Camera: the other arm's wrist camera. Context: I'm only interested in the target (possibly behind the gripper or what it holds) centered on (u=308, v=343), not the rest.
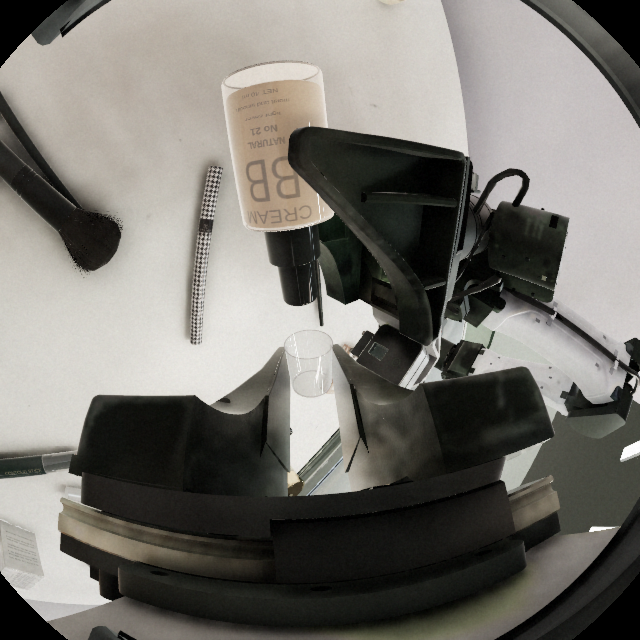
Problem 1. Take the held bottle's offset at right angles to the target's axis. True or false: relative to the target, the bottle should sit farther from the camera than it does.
False
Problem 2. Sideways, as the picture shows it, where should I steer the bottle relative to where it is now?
Further right
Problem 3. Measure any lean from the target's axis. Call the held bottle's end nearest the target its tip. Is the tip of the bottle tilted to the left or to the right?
The tip is tilted to the right.
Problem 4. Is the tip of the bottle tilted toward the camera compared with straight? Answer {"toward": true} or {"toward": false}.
{"toward": false}
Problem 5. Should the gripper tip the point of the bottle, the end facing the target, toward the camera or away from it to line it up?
Toward the camera
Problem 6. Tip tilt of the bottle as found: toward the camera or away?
As found, the tip is tilted 2.7° away from the camera.
